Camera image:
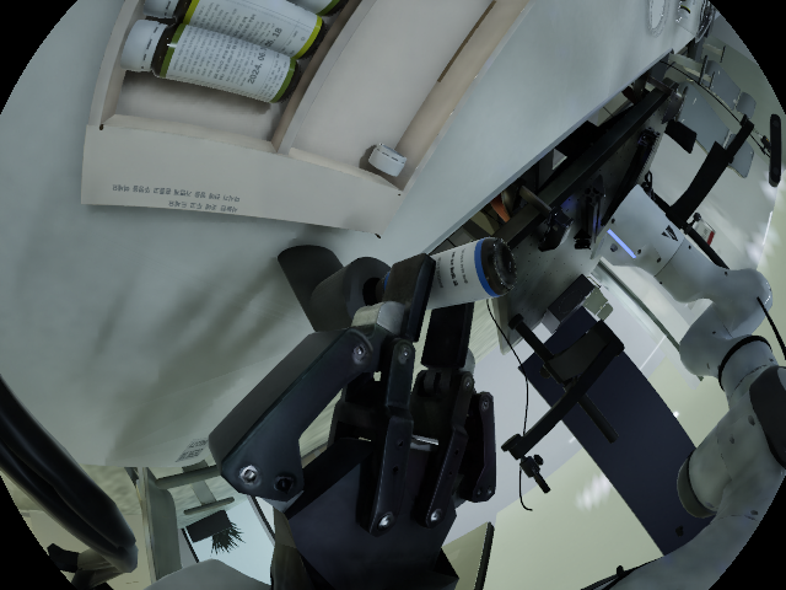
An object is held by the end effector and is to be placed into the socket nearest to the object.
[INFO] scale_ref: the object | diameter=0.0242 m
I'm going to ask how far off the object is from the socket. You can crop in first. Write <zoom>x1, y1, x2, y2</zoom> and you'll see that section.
<zoom>310, 140, 520, 350</zoom>
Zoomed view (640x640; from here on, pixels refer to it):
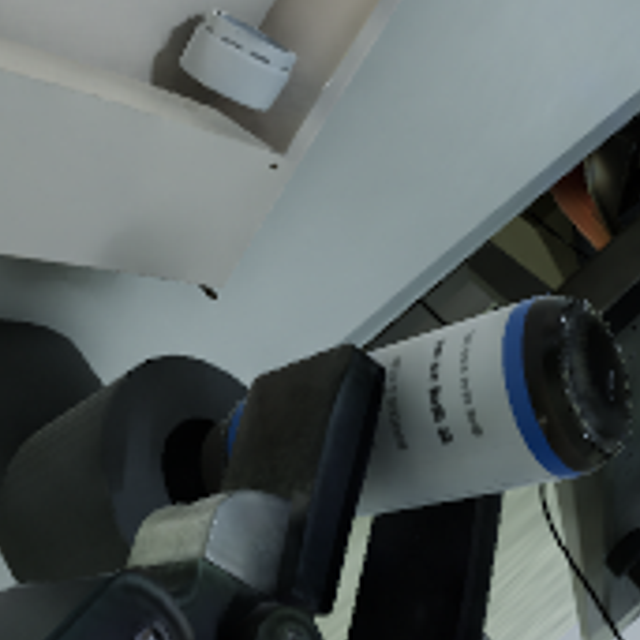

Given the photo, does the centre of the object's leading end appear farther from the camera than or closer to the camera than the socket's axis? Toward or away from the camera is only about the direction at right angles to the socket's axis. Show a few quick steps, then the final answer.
Leading end at (240, 468), socket at (215, 481)
Gap along the axis ≈ 8.5 mm
Pushed straight in, it lands at (208, 483)
Its miss has a component of 6.9 px closer to the camera
Scale that way ≈ 3.67 px/mm
Offset = 6.9 / 3.67 = 1.9 mm
Final answer: closer

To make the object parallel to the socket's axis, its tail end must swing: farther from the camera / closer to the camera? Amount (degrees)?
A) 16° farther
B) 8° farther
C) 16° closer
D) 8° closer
B

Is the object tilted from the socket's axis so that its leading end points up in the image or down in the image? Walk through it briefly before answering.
Leading end at (240, 468)
50 mm back along its center line: (472, 408)
If it were straight, that would be at (475, 357)
The difference has a component of 43.9 px down in the image
At about 6.99 px/mm, that's 43.9 / 6.99 = 6.3 mm
Its tail end leans asin(6.3 / 50) = 7° that way, so its leading end points up in the image
Final answer: up
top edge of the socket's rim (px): (186, 419)
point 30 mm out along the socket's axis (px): (336, 423)
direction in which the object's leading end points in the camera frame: [-0.66, 0.17, 0.73]
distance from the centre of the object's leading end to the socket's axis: 1.9 mm
